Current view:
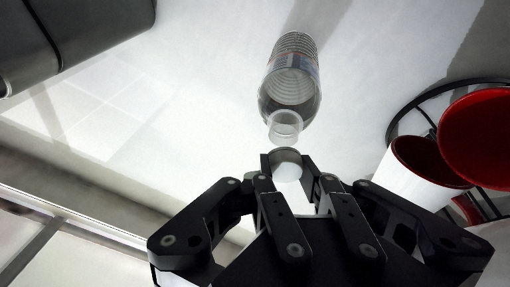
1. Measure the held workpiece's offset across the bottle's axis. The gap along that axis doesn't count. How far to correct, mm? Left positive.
2.6 mm
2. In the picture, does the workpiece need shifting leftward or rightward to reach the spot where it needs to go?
It needs shifting leftward.
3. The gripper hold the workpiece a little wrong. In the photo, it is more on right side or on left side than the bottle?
Right side
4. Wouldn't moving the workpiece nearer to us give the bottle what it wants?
Yes
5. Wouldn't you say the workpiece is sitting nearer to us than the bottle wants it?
No
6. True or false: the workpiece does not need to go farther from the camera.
True
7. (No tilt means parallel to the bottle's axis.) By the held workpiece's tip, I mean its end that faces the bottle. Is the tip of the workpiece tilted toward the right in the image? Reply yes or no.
no
